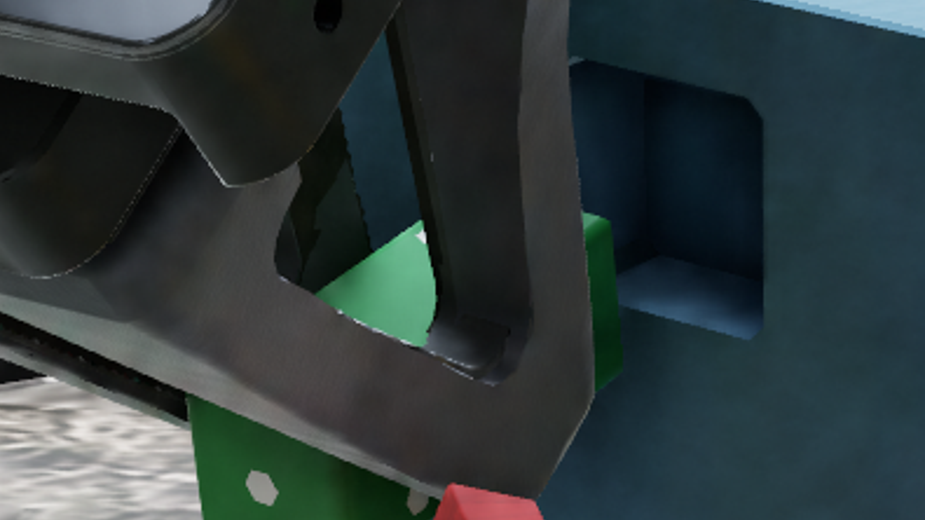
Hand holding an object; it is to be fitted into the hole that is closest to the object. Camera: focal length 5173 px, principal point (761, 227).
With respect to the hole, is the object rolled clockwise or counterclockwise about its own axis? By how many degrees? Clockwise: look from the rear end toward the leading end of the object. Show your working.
Across its leading end, its midline runs from (542, 195) to (557, 355)
Matched to the hole, that would run from (541, 194) to (559, 356)
So it's rolled about 1° clockwise
Answer: clockwise, 1 deg
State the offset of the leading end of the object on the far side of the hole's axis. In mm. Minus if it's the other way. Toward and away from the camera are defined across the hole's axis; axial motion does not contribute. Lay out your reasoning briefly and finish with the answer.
Leading end at (550, 276), hole at (660, 197)
Gap along the axis ≈ 2.7 mm
Pushed straight in, it lands at (572, 265)
Its miss has a component of 108.6 px away from the camera
Scale that way ≈ 9.56 px/mm
Offset = 108.6 / 9.56 = 11.4 mm
Answer: 11.4
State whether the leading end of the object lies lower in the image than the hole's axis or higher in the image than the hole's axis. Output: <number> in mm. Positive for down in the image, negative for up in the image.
1.9
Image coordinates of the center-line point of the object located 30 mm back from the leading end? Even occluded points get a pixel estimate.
(312, 450)
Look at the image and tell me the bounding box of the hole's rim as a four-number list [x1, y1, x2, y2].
[558, 52, 763, 344]
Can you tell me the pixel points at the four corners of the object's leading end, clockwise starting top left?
(468, 176), (618, 213), (632, 375), (484, 336)
